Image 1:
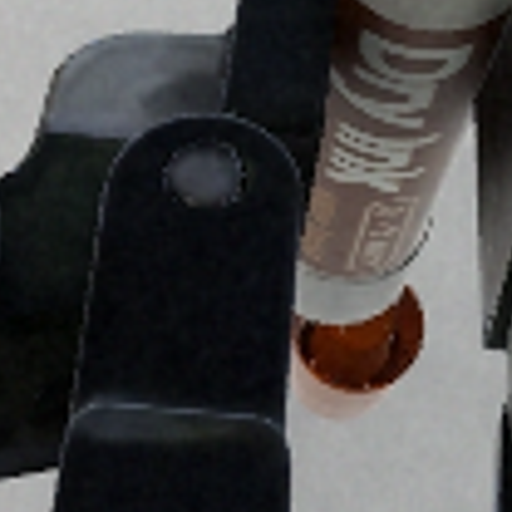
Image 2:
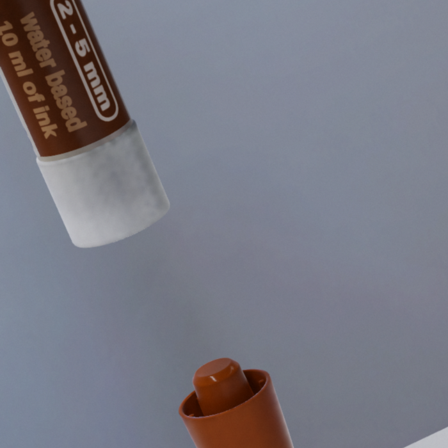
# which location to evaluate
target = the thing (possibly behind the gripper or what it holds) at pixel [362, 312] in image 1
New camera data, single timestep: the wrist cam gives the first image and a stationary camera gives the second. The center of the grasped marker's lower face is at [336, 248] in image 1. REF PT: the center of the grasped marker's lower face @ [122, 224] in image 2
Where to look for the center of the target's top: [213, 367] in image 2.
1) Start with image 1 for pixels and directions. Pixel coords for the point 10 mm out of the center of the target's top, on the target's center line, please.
[371, 290]
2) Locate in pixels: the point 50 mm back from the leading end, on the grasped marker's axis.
[388, 82]
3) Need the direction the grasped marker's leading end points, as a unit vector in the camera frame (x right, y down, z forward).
[-0.18, 0.49, 0.86]
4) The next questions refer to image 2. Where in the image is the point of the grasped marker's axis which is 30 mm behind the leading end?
[52, 64]
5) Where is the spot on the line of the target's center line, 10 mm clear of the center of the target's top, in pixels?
[192, 319]
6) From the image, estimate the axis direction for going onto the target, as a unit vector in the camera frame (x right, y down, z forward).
[0.32, 0.87, 0.36]
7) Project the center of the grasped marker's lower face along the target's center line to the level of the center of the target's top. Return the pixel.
[192, 386]
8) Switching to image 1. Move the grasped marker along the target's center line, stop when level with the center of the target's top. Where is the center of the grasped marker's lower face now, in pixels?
[311, 327]
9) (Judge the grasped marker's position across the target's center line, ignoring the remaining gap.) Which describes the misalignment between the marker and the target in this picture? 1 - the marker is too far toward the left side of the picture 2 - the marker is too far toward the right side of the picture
1
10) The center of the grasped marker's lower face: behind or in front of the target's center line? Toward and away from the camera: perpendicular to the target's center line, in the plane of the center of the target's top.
In front
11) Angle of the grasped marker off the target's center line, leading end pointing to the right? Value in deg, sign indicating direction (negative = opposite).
0
